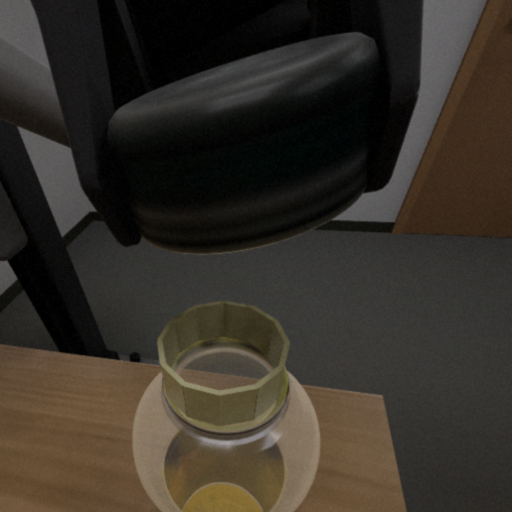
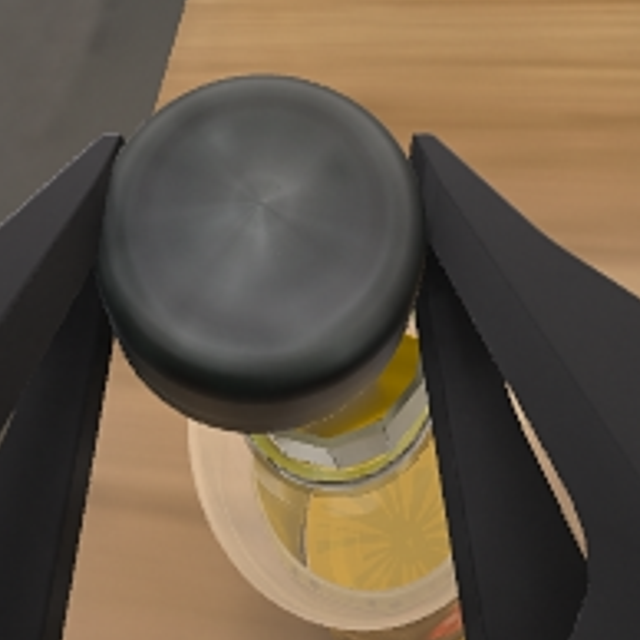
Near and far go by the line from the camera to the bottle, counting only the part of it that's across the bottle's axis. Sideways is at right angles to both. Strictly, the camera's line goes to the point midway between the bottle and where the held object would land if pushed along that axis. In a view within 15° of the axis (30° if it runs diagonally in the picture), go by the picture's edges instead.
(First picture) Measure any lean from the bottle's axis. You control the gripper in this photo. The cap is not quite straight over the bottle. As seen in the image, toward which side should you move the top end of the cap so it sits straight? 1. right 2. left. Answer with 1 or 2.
1
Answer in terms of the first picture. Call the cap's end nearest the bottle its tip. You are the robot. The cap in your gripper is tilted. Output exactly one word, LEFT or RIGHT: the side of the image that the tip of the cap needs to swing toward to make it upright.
LEFT
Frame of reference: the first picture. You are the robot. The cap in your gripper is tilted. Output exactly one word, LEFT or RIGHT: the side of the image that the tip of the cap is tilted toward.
RIGHT
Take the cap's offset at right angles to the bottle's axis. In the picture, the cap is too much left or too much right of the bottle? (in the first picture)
Too much right
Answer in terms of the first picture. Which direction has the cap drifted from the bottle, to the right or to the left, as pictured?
It has drifted to the right.
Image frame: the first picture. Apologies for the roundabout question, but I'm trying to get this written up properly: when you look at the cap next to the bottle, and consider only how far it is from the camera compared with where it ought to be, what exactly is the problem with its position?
It's too far from the camera
